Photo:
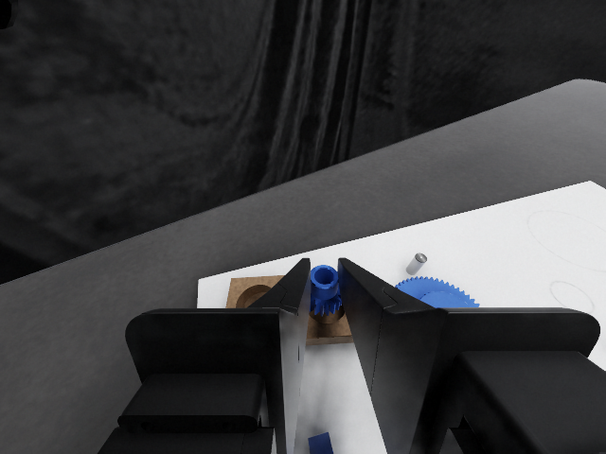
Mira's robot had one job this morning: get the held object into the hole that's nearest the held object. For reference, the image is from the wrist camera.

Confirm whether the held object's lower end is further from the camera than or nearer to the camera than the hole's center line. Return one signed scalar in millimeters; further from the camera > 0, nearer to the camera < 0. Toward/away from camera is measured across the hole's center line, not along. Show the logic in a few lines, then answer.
Bottom at [322, 298], hole at [325, 300]
Gap along the axis ≈ 2.9 mm
Pushed straight in, it lands at [322, 299]
Its miss has a component of 0.4 px further from the camera
Scale that way ≈ 1.65 px/mm
Offset = 0.4 / 1.65 = 0.2 mm
Answer: 0.2

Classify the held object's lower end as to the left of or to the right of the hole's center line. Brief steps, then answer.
Bottom at [322, 298], hole at [325, 300]
Gap along the axis ≈ 2.9 mm
Pushed straight in, it lands at [322, 299]
Its miss has a component of 3.3 px to the left
Scale that way ≈ 1.7 px/mm
Offset = 3.3 / 1.7 = 1.9 mm
Answer: Left

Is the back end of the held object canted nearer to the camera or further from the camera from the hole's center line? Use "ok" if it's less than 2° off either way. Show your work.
If it were straight, the held object would be seen about 21° from end-on
It's seen about 33° from end-on
Its back end leans 33 - 21 = 12° further from the camera, so its bottom points nearer to the camera
Answer: Further
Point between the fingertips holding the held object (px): [321, 267]
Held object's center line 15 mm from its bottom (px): [323, 282]
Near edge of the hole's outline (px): [323, 323]
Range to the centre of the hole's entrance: 13.3 cm
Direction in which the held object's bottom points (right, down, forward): [0.02, 0.78, 0.62]
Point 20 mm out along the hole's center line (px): [327, 286]
